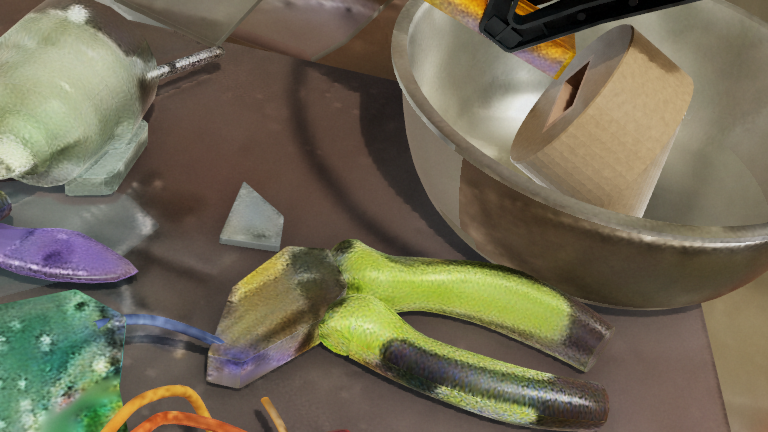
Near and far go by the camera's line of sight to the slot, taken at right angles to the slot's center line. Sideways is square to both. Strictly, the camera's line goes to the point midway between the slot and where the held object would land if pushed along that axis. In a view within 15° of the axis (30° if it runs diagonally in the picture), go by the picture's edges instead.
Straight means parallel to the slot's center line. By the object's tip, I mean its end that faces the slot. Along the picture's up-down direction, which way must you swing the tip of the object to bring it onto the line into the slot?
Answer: Downward

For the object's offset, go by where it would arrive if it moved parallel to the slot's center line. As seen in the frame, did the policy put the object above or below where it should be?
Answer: Above

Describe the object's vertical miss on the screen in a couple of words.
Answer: Too far up

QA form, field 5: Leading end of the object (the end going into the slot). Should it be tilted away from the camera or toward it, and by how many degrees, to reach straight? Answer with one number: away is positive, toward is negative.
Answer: 3°

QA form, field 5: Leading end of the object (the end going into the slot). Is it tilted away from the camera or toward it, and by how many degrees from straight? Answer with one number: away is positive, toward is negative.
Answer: -3°

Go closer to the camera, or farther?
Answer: Closer.
